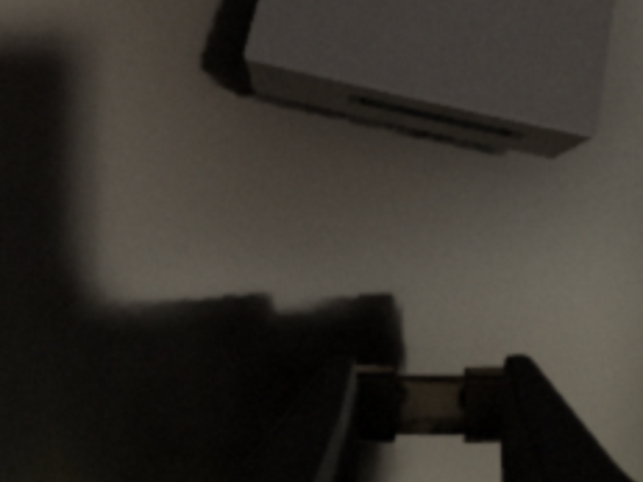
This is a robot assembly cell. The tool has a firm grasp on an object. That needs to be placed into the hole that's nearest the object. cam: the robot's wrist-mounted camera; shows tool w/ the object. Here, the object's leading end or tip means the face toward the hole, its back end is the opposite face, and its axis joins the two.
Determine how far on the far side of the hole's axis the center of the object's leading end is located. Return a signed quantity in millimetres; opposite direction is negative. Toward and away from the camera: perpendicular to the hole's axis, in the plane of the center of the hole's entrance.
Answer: 3
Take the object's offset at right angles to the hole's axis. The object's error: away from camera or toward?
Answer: Away from the camera.
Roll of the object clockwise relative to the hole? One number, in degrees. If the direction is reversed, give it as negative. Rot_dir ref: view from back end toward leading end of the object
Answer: -8
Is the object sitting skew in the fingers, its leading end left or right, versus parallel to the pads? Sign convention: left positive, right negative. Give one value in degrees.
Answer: -1
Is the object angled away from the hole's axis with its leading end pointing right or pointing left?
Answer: left
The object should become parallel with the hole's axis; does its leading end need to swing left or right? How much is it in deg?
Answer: 11° right
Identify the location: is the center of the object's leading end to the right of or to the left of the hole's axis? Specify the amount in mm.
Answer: 6 mm right
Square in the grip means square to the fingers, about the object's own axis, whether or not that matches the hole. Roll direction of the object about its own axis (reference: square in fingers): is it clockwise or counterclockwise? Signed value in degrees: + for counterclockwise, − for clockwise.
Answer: -1
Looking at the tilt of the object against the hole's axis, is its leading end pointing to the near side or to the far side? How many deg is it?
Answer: 9° to the far side
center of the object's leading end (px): (430, 367)
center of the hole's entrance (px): (435, 117)
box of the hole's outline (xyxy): [358, 97, 514, 136]
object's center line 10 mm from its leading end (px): (429, 439)
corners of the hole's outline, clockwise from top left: (360, 97), (514, 131), (507, 136), (358, 103)
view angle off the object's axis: 85°
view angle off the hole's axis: 78°
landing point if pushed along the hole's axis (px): (478, 130)
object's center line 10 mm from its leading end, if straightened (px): (414, 437)
